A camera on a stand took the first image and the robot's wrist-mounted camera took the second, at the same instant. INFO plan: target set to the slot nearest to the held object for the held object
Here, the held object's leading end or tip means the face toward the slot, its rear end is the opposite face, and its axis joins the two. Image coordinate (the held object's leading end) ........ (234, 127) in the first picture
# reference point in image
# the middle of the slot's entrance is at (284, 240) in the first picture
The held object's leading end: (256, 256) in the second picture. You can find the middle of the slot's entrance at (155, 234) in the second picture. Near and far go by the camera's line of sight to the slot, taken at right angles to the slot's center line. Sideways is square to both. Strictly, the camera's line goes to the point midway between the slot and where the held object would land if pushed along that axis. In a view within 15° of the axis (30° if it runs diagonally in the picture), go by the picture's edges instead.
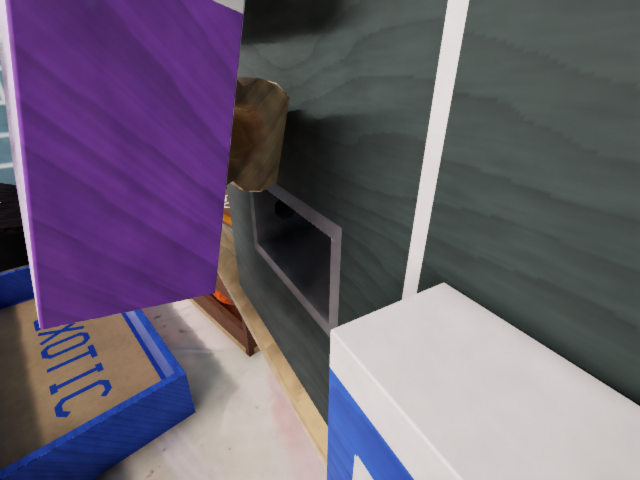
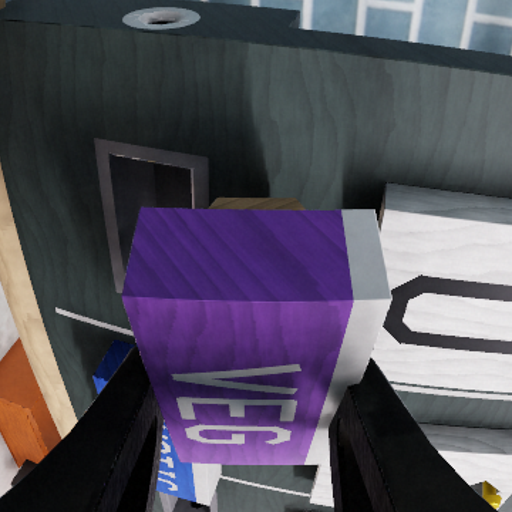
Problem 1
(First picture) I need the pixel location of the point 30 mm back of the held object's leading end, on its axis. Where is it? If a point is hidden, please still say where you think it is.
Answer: (59, 98)
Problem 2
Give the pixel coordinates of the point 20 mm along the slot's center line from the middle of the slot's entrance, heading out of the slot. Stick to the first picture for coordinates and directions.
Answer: (203, 261)
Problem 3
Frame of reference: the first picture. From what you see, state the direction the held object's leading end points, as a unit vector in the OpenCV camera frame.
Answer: [0.73, -0.09, 0.68]
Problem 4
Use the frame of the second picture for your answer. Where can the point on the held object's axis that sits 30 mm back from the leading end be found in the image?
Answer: (254, 382)
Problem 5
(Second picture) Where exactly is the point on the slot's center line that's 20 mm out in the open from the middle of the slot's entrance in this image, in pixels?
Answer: (121, 288)
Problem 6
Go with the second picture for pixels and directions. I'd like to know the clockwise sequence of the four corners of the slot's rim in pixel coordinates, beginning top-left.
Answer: (110, 155), (192, 170), (196, 302), (127, 285)
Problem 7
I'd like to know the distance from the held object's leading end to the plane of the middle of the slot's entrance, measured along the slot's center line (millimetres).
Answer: 7.7 mm
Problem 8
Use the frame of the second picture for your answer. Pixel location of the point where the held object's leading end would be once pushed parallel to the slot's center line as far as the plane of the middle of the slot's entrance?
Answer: (264, 234)
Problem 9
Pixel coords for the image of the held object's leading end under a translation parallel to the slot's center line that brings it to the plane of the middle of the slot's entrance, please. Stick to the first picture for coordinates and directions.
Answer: (267, 124)
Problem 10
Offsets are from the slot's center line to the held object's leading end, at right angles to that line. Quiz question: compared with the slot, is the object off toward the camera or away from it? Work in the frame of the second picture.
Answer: Toward it
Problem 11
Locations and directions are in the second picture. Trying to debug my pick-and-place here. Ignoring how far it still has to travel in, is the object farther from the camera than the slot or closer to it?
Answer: Closer
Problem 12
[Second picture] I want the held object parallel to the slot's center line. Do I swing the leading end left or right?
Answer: right
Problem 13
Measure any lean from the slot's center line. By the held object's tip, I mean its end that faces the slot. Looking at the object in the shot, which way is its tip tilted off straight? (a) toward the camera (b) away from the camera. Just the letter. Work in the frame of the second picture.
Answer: a
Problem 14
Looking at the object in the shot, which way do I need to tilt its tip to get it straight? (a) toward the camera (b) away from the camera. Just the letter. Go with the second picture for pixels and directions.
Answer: b
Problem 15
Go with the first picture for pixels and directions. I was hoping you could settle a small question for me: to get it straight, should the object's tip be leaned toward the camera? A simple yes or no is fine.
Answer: Yes
